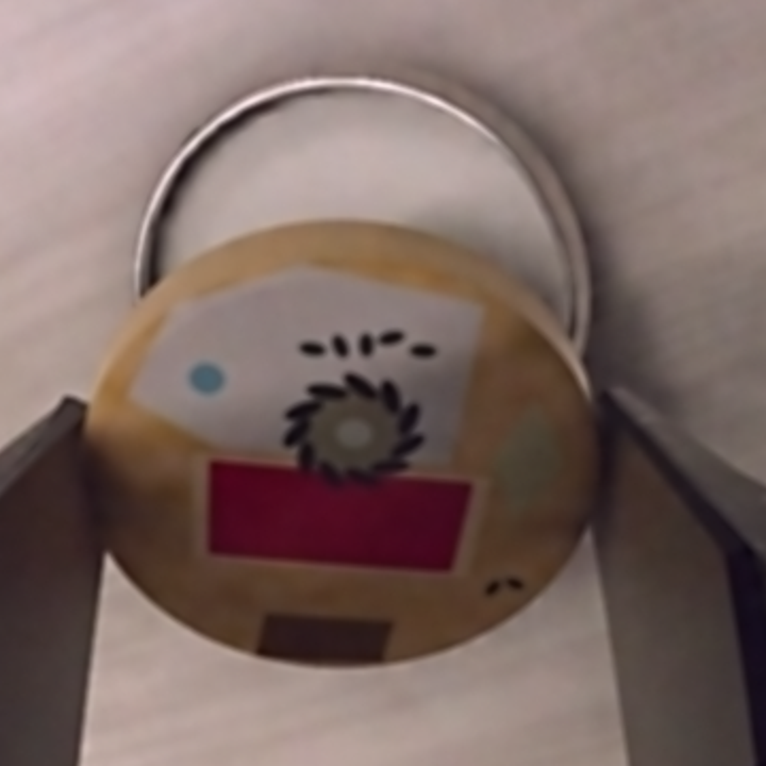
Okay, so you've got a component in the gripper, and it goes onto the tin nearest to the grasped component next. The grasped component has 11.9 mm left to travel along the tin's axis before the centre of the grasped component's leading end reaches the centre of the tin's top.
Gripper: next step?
Swing the component's tail end 13 degrees left and 14 degrees toward the top of the picture, pivoting on its leading end. Shift the component 3 mm left and 17 mm toward the top of the picture. Then guide it straight on.
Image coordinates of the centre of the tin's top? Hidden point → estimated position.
(343, 306)
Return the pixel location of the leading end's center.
(340, 451)
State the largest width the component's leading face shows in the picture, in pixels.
504
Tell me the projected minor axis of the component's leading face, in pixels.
408
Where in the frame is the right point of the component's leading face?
(592, 442)
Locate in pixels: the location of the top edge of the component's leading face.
(342, 217)
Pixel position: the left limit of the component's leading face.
(93, 462)
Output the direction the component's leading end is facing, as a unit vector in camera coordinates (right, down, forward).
[0.02, -0.62, 0.78]
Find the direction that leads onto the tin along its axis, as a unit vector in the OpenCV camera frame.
[0.26, -0.40, 0.88]
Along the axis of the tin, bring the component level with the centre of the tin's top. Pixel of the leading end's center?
(360, 422)
